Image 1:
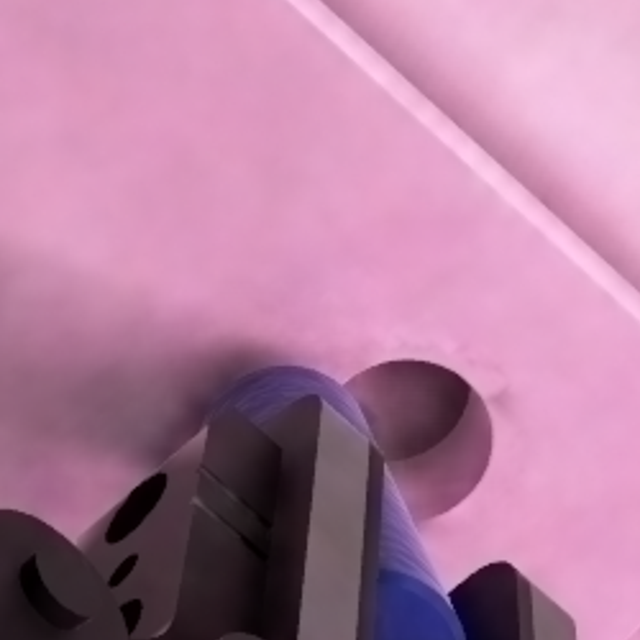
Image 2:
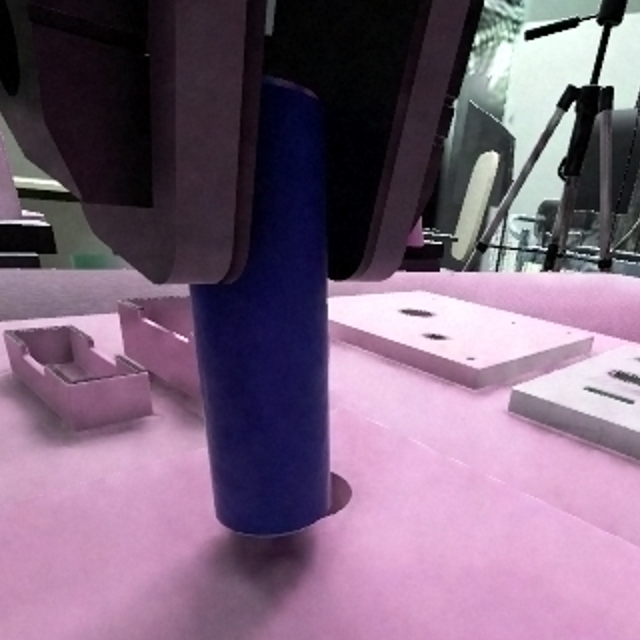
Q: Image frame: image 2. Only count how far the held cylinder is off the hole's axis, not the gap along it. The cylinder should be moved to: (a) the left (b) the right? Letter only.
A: b
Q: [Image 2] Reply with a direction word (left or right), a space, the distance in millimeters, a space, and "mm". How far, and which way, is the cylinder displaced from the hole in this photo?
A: left 4.0 mm
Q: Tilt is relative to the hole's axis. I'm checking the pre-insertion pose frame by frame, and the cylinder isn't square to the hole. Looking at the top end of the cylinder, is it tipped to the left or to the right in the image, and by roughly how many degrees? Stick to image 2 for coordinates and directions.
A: To the left, about 3°
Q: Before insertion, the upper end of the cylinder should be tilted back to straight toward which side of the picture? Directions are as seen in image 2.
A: Right
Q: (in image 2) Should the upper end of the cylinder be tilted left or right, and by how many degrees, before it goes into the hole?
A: Right, 3 degrees
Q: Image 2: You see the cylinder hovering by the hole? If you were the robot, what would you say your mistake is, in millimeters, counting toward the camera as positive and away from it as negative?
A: +11.0 mm
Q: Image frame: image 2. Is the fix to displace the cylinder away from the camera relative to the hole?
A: Yes
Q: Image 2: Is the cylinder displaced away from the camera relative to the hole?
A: No
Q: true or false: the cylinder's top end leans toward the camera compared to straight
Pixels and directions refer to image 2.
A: false
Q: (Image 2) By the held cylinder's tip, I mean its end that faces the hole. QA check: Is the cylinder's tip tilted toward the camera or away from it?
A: The tip is tilted 4° toward the camera.
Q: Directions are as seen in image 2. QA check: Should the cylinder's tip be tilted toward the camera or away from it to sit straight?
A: The tip should be tilted 4° away from the camera.
